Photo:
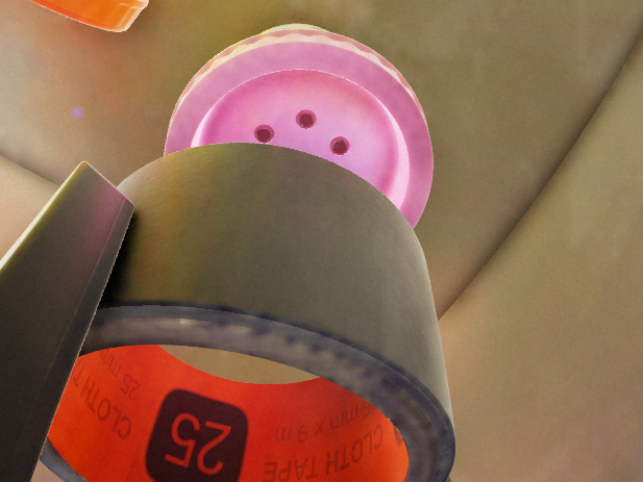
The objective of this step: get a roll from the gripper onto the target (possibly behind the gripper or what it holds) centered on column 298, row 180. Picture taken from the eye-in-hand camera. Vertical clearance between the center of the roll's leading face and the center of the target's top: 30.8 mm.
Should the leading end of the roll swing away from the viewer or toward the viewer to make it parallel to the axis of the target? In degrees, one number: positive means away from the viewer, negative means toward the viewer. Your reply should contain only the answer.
4

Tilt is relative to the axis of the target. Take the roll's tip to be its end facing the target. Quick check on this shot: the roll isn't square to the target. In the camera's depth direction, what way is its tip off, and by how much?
Toward the camera, 4°

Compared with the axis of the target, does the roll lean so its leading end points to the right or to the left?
Right

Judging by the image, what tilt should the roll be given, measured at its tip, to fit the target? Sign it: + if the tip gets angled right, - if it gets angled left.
-3°

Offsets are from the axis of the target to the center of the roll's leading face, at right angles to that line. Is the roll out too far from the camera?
Yes

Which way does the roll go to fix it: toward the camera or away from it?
Toward the camera, 2.0 mm.

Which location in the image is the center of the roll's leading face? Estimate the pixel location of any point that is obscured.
[252, 296]

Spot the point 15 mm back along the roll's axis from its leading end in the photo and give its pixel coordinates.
[233, 384]

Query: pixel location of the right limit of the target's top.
[433, 187]

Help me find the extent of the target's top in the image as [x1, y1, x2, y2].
[161, 44, 433, 290]

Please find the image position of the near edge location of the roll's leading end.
[255, 139]

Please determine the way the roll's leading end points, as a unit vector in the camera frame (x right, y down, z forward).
[0.17, -0.47, 0.87]

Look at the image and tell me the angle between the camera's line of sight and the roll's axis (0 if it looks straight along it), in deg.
43°

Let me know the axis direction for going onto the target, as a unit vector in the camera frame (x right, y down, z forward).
[0.11, -0.41, 0.90]

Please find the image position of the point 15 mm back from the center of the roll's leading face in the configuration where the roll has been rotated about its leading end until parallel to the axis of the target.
[241, 379]

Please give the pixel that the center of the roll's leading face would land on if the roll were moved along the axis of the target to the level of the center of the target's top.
[264, 188]

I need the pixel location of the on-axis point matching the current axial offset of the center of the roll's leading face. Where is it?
[298, 286]
